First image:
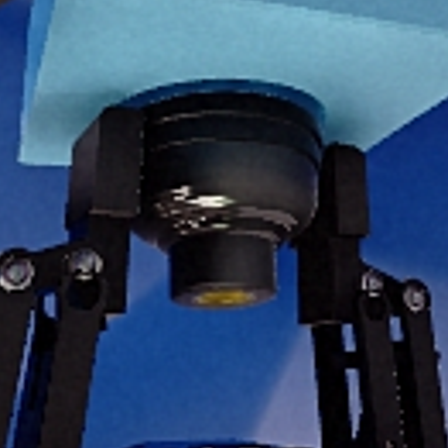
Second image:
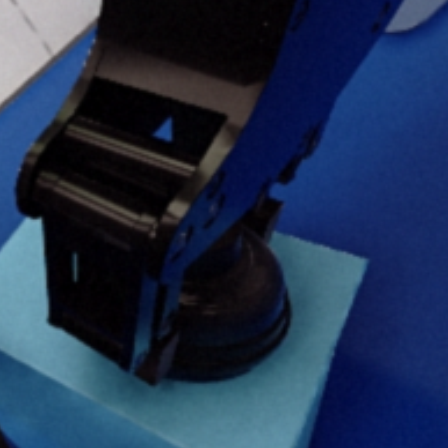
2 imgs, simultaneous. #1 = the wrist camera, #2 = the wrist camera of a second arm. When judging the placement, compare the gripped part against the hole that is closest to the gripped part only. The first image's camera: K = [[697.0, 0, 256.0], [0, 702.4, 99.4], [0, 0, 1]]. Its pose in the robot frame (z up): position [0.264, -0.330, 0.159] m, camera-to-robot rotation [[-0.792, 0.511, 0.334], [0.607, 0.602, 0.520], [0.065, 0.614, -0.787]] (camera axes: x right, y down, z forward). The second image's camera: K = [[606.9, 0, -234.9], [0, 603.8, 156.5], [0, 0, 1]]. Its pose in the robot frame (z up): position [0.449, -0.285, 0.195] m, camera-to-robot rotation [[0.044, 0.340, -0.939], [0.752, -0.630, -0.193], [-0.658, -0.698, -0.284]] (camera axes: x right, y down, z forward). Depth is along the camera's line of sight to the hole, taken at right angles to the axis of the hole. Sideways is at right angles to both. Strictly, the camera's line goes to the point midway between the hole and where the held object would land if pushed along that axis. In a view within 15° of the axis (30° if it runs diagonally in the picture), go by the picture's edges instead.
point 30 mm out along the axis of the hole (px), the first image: (223, 282)
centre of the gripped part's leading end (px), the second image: (183, 304)
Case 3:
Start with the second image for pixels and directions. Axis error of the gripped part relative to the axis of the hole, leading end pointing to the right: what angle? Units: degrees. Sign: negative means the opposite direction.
5
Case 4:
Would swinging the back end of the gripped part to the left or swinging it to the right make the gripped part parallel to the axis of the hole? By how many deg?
5° right
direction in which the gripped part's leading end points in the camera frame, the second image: [0.34, 0.76, 0.56]
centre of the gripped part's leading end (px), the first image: (218, 138)
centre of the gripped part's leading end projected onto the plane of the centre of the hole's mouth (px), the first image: (217, 130)
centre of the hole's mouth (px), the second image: (169, 306)
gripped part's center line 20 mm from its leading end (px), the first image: (221, 237)
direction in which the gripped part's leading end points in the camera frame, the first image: [-0.06, -0.88, 0.46]
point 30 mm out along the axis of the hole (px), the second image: (185, 227)
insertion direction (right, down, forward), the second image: [0.27, 0.75, 0.60]
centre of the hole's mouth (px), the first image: (217, 125)
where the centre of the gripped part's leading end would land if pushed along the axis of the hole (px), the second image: (182, 307)
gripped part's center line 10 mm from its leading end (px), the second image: (185, 279)
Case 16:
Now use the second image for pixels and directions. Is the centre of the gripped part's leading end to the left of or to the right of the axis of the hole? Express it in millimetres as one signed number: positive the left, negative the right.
-2.8
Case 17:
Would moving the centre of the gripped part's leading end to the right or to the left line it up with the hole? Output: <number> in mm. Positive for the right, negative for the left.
-2.8
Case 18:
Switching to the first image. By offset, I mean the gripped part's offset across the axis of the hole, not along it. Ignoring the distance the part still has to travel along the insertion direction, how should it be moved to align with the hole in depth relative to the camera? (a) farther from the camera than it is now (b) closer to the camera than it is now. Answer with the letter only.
b
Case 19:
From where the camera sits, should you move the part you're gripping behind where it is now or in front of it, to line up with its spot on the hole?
In front
